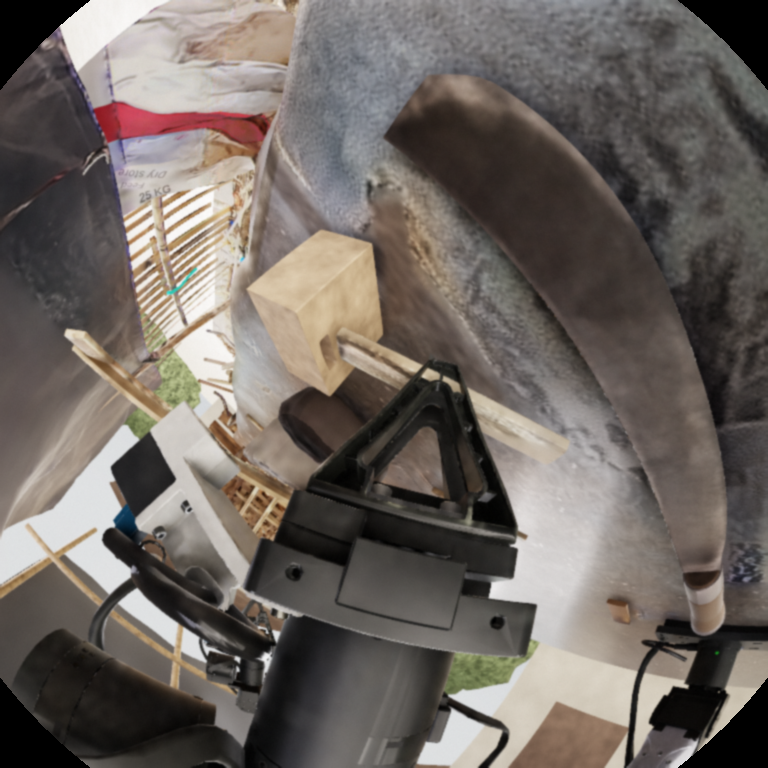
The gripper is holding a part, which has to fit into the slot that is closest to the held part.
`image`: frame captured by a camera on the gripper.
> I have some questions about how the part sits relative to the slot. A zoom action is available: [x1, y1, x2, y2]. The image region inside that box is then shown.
[280, 270, 420, 410]
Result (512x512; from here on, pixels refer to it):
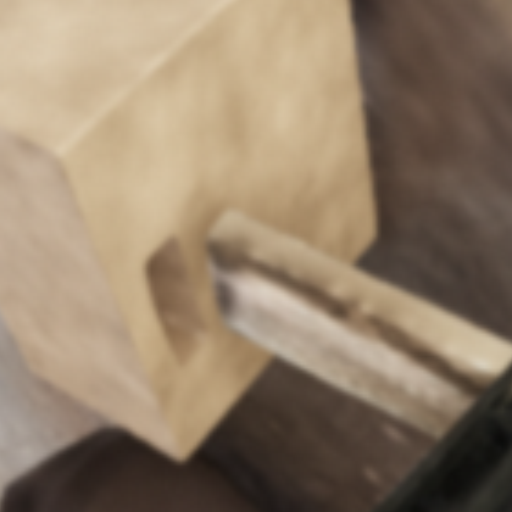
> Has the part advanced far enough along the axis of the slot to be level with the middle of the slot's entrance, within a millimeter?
no
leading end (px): (225, 272)
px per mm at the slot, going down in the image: 7.6
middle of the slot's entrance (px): (176, 304)
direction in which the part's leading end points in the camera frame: [-0.86, -0.44, 0.25]
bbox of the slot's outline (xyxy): [146, 236, 206, 365]
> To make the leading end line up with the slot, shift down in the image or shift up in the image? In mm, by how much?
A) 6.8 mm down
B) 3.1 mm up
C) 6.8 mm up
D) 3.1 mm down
A
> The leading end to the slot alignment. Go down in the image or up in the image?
down
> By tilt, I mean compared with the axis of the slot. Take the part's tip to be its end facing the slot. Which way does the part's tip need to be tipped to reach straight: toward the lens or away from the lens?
Away from the lens, by 6°.
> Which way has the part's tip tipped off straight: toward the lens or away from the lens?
Toward the lens, by 6°.
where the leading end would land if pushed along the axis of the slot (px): (201, 259)
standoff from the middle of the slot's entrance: 4.3 mm
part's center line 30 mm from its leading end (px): (425, 371)
